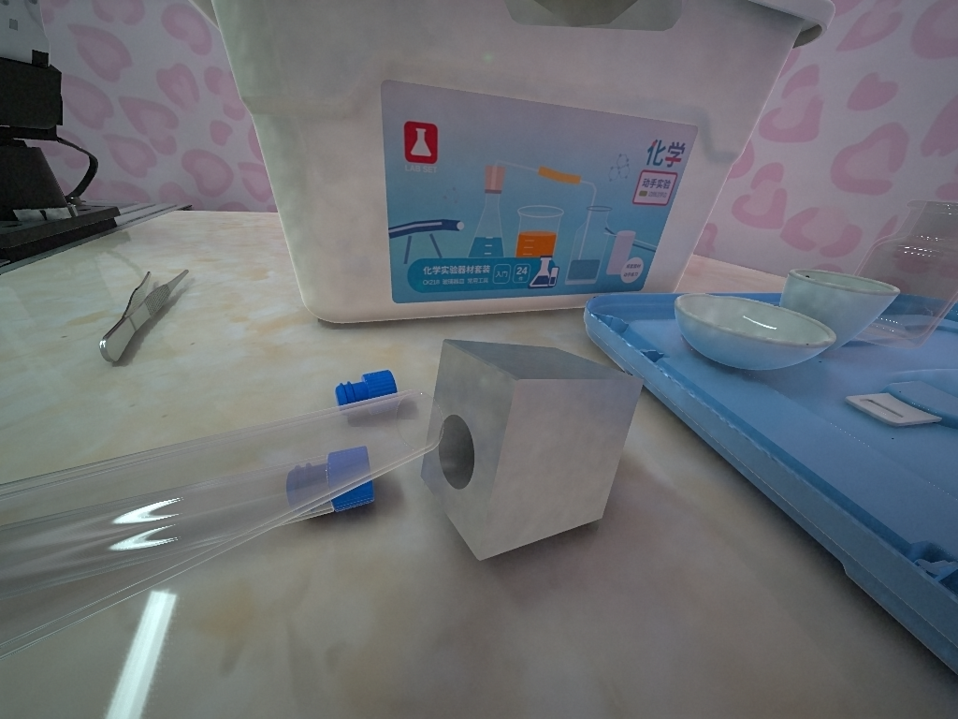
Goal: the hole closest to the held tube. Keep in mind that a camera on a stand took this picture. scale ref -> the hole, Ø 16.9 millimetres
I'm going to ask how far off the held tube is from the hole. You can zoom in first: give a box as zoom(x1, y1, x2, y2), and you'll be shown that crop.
zoom(180, 200, 640, 660)
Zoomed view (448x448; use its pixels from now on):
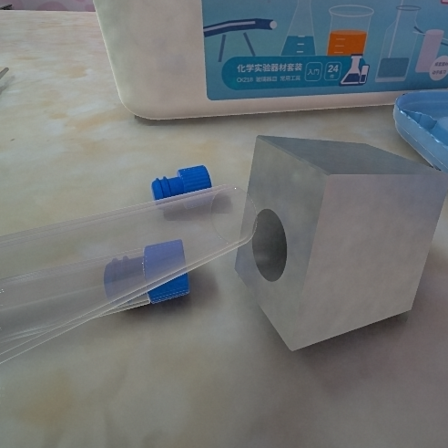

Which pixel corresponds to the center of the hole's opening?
(267, 244)

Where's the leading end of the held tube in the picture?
(232, 214)

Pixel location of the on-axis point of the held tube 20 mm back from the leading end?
(164, 238)

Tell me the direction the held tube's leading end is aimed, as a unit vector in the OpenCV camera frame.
[0.49, -0.07, 0.87]

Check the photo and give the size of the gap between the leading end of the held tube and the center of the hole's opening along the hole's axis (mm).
6.9

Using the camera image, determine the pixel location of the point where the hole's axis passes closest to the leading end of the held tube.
(241, 247)

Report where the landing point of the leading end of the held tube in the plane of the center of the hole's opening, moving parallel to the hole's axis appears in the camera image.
(257, 213)

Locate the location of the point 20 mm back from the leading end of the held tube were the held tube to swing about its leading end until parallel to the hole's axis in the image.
(143, 220)

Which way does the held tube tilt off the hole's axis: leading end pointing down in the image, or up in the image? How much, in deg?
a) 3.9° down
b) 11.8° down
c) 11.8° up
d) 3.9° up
c

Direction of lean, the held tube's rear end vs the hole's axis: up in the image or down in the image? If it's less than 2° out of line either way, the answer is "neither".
Down

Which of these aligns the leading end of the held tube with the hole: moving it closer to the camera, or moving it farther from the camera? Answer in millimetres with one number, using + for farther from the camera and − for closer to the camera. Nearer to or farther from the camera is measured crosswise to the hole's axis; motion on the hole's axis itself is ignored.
-4.4

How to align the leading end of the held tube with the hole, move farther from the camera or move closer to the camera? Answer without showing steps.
Closer

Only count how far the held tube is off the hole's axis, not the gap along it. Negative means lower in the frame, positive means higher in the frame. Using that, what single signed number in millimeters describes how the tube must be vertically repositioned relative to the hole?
-7.8 mm

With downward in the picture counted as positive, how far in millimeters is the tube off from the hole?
-7.8 mm

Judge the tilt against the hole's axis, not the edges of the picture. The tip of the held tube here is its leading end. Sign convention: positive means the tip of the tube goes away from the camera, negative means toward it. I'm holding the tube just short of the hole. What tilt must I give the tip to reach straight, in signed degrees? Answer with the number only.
-25.1

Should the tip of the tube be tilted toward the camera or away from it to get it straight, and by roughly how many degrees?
Toward the camera, 25.1°
